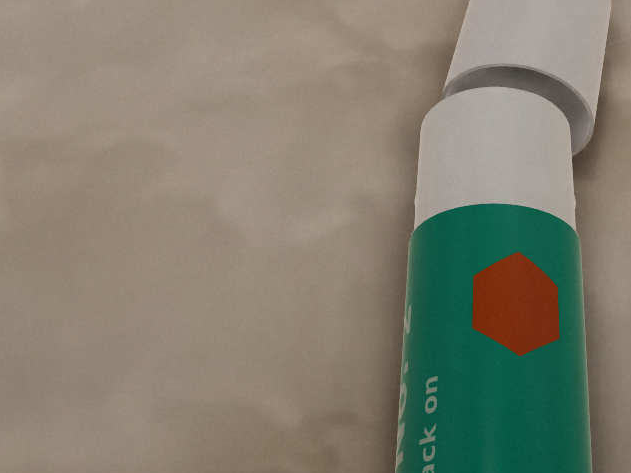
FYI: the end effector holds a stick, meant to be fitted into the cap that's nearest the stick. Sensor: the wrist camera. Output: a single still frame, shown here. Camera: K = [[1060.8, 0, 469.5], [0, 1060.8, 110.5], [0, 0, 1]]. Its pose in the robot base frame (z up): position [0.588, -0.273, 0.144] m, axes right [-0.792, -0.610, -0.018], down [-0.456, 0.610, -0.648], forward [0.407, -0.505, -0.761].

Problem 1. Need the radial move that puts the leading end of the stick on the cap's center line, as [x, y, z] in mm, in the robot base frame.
[-1.5, -0.8, -3.1]
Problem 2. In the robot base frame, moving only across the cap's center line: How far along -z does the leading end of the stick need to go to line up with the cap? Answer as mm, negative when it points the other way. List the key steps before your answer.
Move right ≈ 2.1 mm, along [-0.89, -0.44, -0.13]
Move to the far side ≈ 2.9 mm, along [0.12, 0.06, -0.99]
z: 2.1 × -0.13 + 2.9 × -0.99 = -3.1 mm
Answer: 3.1
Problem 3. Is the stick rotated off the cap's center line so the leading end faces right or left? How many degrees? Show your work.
Leading end at (495, 130)
30 mm back along its center line: (494, 368)
If it were straight, that would be at (443, 356)
The difference has a component of 52.9 px right
At about 9.8 px/mm, that's 52.9 / 9.8 = 5.4 mm
Its tail end leans asin(5.4 / 30) = 10° that way, so its leading end points left
Answer: left, 10 degrees
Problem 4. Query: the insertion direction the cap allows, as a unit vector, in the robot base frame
[0.45, -0.89, 0.00]
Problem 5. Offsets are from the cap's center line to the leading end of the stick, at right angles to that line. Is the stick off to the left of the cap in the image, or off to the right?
It's off to the left.
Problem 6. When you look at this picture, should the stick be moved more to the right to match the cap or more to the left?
right
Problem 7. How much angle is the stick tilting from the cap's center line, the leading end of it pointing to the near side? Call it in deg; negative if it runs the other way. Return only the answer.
2
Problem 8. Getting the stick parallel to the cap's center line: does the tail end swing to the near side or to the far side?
near side
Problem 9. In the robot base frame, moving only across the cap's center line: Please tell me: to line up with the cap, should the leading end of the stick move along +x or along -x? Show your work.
Move right ≈ 2.1 mm, along [-0.89, -0.44, -0.13]
Move to the far side ≈ 2.9 mm, along [0.12, 0.06, -0.99]
x: 2.1 × -0.89 + 2.9 × 0.12 = -1.5 mm
Answer: -x
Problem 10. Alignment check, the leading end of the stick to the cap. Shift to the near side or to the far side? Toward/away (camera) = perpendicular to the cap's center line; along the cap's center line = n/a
far side
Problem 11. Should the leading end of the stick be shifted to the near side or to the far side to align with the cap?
far side
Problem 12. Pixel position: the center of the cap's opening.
(516, 117)
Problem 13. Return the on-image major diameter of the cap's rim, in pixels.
146 px
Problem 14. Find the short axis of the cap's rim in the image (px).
92 px
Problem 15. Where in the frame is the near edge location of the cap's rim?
(527, 68)
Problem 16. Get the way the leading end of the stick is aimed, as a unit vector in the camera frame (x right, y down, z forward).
[0.02, -0.80, 0.60]
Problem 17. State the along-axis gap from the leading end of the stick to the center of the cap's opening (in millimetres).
5.2 mm
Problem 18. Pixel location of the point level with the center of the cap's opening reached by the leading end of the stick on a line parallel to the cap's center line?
(502, 98)
